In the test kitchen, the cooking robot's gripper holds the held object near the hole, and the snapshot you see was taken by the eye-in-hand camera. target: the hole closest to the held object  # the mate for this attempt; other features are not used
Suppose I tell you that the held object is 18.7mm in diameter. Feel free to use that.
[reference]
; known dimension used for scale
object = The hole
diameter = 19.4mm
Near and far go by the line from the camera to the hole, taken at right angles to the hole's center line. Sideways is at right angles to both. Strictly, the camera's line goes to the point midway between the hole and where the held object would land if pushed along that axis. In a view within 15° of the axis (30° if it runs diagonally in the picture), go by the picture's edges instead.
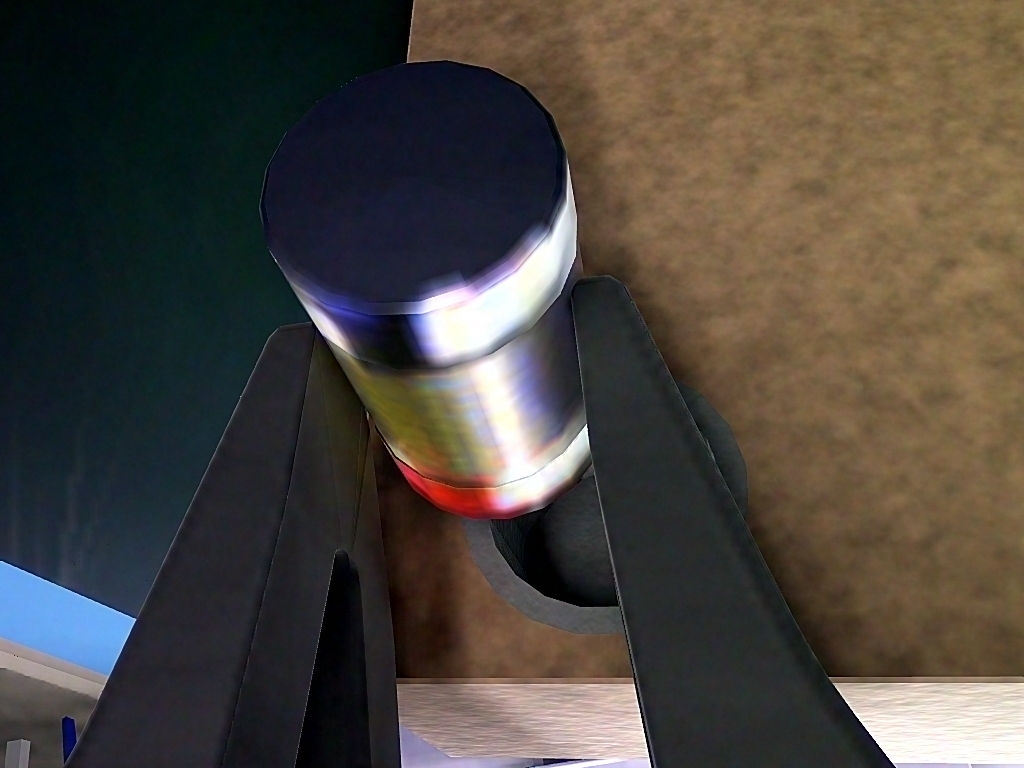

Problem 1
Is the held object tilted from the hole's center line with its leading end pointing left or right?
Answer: Left
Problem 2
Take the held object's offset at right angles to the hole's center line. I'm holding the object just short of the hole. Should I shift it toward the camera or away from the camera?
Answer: I should shift it toward the camera.
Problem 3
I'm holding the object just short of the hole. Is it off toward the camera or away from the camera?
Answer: It's off away from the camera.
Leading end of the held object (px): (497, 418)
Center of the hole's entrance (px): (601, 491)
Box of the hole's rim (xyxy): [486, 386, 720, 606]
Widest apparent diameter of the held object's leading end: 220 px
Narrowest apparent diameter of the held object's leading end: 195 px
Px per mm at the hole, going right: 12.1
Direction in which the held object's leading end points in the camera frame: [0.15, 0.45, 0.88]
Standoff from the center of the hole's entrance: 1.9 mm
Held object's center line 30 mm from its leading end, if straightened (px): (391, 216)
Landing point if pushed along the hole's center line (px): (502, 427)
